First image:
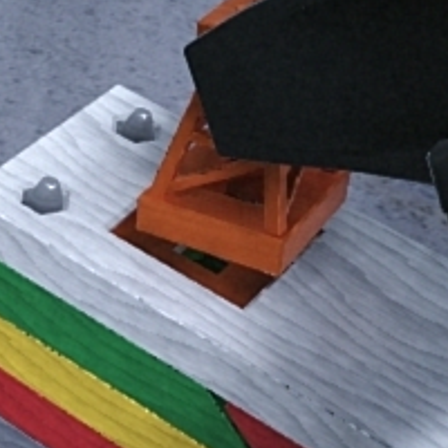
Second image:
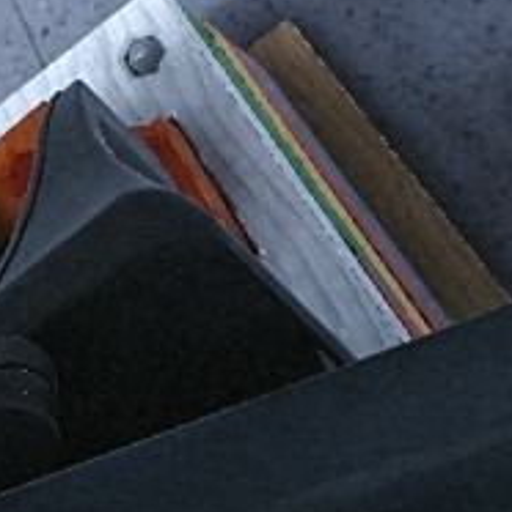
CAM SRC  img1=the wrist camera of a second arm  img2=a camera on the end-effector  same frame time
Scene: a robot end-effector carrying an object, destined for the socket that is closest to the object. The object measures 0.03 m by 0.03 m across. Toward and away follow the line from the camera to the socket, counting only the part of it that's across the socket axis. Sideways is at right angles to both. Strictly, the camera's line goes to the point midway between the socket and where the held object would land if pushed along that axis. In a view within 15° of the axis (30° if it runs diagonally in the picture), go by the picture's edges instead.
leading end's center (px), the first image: (241, 217)
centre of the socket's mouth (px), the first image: (214, 229)
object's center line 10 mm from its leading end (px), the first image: (246, 172)
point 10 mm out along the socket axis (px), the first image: (229, 189)
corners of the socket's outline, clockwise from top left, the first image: (104, 227), (188, 159), (322, 231), (244, 309)
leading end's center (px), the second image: (154, 237)
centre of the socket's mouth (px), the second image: (149, 226)
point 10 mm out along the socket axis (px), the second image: (127, 220)
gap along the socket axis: 0.46 cm
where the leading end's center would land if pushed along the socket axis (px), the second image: (164, 239)
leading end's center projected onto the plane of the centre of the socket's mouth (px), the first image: (234, 235)
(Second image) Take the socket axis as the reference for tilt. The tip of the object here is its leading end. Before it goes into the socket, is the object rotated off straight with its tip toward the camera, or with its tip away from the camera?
It's rotated with its tip toward the camera.
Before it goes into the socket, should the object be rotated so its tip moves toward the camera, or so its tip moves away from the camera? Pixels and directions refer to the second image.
It should be rotated so its tip moves away from the camera.
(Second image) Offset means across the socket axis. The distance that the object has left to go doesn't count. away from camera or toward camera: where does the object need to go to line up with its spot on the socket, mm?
away from camera, 3.6 mm
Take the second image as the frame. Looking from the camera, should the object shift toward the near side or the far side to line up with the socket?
Far side
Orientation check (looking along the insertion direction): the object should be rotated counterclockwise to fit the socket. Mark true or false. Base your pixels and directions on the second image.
False
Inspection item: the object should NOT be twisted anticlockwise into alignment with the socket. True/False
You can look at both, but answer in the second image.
True
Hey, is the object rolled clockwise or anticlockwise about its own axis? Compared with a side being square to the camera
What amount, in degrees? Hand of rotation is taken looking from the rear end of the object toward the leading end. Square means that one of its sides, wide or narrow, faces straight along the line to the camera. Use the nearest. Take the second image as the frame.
32 degrees clockwise
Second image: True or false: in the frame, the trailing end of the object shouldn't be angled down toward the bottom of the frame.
False
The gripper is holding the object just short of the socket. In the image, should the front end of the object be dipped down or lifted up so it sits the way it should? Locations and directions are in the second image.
up
